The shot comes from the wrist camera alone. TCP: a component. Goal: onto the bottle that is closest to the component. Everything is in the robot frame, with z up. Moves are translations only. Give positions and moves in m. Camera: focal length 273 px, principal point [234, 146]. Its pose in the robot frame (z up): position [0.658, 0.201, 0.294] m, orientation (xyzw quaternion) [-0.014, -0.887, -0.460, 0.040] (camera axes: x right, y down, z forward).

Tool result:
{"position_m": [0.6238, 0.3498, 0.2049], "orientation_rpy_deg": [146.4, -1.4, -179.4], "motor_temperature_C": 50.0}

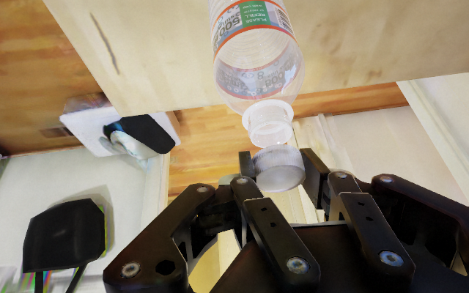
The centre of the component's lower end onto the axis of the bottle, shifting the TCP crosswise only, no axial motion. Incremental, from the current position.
[0.0028, -0.0117, 0.0000]

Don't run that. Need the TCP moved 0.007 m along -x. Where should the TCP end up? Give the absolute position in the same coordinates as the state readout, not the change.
[0.6168, 0.3498, 0.2049]
